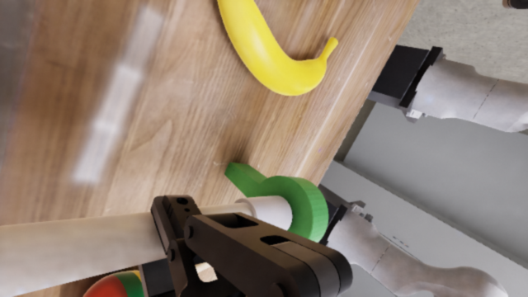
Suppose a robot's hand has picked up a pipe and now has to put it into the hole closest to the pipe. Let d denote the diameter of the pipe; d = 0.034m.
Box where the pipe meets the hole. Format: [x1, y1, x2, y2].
[240, 170, 340, 270]
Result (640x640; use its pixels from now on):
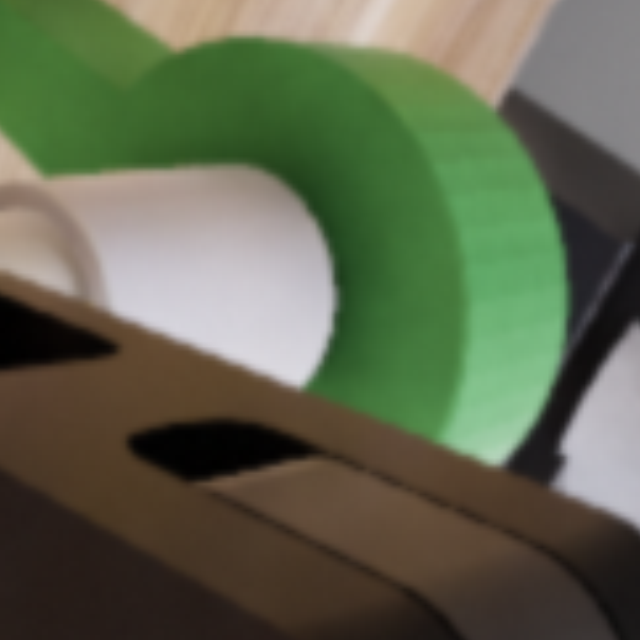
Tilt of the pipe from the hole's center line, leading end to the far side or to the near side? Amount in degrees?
5° to the near side
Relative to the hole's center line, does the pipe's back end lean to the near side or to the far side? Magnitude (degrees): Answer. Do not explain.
5° to the far side
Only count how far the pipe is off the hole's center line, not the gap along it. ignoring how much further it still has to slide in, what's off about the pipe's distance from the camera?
it's too close
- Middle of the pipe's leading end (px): [241, 283]
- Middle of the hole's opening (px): [239, 286]
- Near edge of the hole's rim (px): [336, 271]
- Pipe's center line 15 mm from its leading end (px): [171, 295]
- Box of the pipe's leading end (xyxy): [156, 165, 336, 406]
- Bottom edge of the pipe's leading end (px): [261, 405]
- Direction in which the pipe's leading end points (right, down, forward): [0.68, 0.10, 0.72]
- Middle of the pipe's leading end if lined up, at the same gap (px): [216, 290]
